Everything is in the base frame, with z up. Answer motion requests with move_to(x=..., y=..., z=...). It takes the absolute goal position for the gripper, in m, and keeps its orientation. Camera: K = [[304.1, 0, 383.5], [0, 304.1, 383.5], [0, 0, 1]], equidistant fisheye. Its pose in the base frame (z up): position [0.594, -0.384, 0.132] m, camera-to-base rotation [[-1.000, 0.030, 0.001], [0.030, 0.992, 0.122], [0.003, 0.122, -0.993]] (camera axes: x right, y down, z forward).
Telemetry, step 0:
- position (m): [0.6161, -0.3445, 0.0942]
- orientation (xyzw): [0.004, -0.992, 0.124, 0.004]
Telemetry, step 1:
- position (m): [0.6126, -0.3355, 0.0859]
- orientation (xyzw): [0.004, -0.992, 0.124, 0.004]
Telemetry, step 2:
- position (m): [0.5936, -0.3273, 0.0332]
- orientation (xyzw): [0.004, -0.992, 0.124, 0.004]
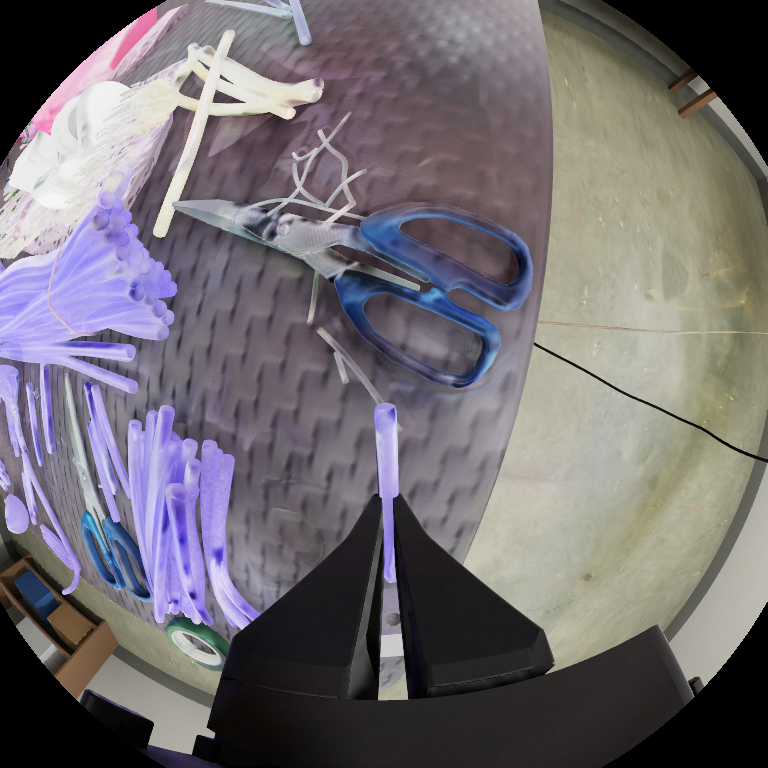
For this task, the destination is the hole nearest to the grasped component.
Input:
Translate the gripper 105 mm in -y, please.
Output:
move_to(x=0.5936, y=-0.4323, z=0.0332)
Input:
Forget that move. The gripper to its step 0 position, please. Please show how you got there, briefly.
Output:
Now at [0.5936, -0.3273, 0.0332]
Move by [0.0225, -0.0172, 0.0610]
x: 0.5936 + 0.0225 = 0.6161
y: -0.3273 - 0.0172 = -0.3445
z: 0.0332 + 0.0610 = 0.0942
Final answer: move_to(x=0.6161, y=-0.3445, z=0.0942)
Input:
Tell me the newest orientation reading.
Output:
[0.004, -0.992, 0.124, 0.004]
